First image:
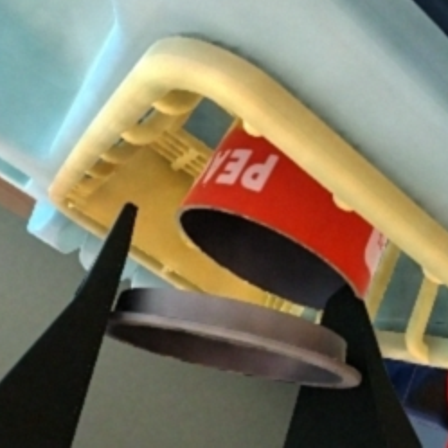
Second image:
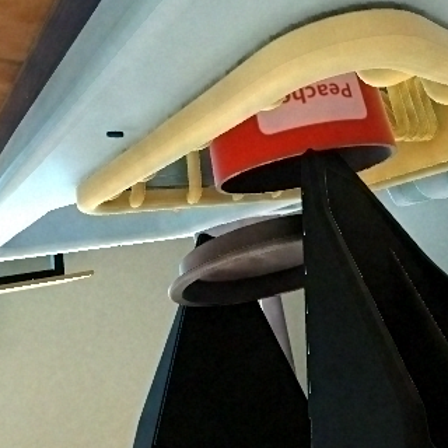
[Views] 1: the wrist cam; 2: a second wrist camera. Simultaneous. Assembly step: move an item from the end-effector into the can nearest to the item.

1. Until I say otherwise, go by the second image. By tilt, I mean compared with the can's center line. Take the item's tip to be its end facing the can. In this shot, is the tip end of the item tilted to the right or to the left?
It's tilted to the left.
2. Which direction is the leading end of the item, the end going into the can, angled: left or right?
left
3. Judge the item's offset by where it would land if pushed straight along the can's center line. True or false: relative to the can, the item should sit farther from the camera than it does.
True
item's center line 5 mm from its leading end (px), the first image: [227, 343]
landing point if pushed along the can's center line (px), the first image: [273, 245]
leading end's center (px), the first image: [232, 323]
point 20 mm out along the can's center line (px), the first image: [234, 322]
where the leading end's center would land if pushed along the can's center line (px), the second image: [254, 179]
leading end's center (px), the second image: [268, 250]
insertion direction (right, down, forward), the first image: [0.45, -0.80, 0.40]
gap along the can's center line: 2.36 cm
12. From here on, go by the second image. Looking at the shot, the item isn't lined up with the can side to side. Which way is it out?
Left
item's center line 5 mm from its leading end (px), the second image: [272, 265]
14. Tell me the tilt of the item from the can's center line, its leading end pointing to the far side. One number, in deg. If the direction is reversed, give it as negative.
14
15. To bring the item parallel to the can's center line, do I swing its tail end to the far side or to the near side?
far side
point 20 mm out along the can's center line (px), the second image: [317, 230]
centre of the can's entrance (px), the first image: [265, 262]
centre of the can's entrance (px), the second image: [304, 172]
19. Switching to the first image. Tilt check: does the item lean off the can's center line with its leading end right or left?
left
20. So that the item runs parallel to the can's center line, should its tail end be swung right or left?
left
